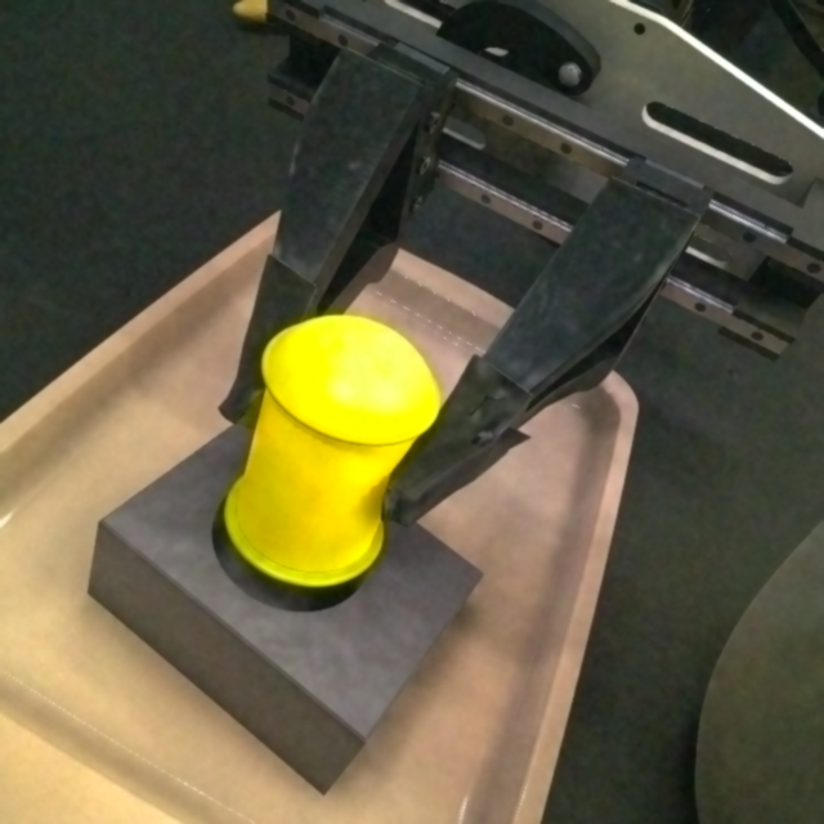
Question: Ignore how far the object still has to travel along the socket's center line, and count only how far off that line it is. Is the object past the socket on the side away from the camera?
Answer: Yes

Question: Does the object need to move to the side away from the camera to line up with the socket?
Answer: No

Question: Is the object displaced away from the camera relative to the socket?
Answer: Yes

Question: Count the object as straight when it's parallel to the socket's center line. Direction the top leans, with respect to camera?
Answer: Away from the camera.

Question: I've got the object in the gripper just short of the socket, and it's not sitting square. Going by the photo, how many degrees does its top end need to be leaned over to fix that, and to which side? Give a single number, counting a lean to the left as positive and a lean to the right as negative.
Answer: -4°

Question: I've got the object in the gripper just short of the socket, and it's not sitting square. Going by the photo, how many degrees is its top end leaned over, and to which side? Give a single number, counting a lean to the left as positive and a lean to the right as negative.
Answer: 4°
